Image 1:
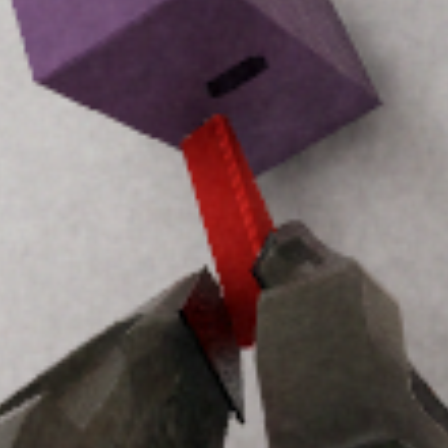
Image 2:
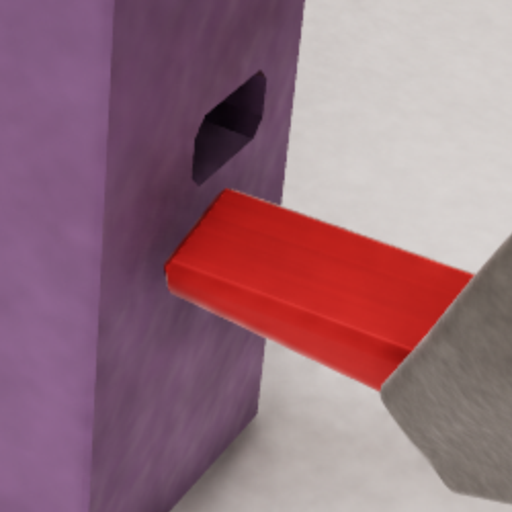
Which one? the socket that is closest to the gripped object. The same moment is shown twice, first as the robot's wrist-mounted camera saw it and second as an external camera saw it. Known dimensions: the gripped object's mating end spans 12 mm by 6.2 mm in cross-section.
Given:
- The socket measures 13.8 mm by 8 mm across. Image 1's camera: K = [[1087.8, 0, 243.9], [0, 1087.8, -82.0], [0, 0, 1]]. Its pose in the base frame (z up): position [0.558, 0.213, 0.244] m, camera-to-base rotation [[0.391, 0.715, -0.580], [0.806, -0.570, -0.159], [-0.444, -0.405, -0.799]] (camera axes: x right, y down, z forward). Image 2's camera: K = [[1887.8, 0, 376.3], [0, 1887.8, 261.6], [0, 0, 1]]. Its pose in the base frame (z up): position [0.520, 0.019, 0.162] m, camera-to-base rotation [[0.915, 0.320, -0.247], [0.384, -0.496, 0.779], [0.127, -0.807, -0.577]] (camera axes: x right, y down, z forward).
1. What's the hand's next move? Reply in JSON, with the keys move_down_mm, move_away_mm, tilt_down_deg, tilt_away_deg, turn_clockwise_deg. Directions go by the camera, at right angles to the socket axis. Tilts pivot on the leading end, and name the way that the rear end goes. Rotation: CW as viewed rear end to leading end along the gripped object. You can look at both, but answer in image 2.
{"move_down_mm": -10.8, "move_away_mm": 6.7, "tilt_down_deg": -1, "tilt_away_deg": 1, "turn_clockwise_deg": 17}
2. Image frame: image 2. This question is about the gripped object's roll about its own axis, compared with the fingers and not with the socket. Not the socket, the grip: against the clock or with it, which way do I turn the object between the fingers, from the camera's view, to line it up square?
with
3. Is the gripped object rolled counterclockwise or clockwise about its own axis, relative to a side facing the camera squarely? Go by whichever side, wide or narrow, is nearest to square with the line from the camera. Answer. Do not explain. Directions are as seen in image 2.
Clockwise
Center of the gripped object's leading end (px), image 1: [202, 126]
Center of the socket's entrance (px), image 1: [236, 76]
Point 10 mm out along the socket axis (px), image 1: [254, 121]
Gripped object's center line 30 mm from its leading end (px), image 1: [254, 271]
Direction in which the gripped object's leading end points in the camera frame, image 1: [-0.33, -0.76, 0.56]
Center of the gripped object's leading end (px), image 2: [190, 235]
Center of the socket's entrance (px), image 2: [229, 127]
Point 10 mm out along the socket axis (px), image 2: [321, 162]
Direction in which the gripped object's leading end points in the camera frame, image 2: [-0.88, -0.36, 0.30]
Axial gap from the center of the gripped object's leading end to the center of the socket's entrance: 3.1 mm
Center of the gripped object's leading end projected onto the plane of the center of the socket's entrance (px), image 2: [162, 223]
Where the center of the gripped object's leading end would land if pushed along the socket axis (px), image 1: [197, 113]
